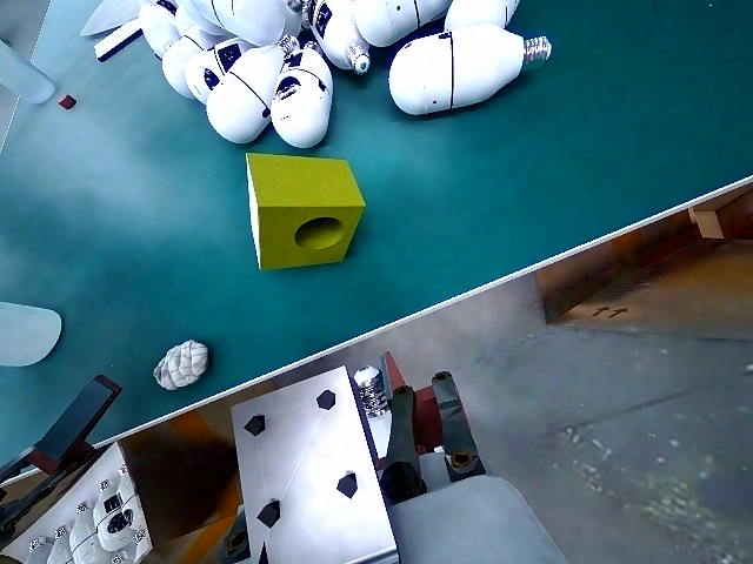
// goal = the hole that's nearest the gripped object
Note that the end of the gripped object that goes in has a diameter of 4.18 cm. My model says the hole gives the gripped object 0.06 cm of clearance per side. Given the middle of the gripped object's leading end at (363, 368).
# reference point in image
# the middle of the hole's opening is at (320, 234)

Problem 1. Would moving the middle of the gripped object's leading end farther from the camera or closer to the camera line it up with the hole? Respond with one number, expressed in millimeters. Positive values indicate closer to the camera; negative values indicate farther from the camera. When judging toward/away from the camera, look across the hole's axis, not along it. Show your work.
Leading end at (363, 368), hole at (320, 234)
Gap along the axis ≈ 115.9 mm
Pushed straight in, it lands at (320, 232)
Its miss has a component of 1.7 px closer to the camera
Scale that way ≈ 0.72 px/mm
Offset = 1.7 / 0.72 = 2.4 mm
Answer: -2.4

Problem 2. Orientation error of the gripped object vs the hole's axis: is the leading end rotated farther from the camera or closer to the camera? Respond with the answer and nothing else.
Closer

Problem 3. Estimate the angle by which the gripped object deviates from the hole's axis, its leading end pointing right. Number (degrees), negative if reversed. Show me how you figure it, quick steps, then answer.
Leading end at (363, 368)
30 mm back along its center line: (378, 411)
If it were straight, that would be at (378, 416)
The difference has a component of 1.5 px right
At about 1.56 px/mm, that's 1.5 / 1.56 = 1.0 mm
Its back end leans asin(1.0 / 30) = 2° that way, so its leading end points left
Answer: -2

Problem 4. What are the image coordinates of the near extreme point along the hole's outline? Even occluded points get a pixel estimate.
(315, 218)

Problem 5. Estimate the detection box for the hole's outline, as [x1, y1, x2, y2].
[294, 217, 345, 249]

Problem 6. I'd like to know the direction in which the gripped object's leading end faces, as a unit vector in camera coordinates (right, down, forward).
[-0.33, -0.94, 0.01]
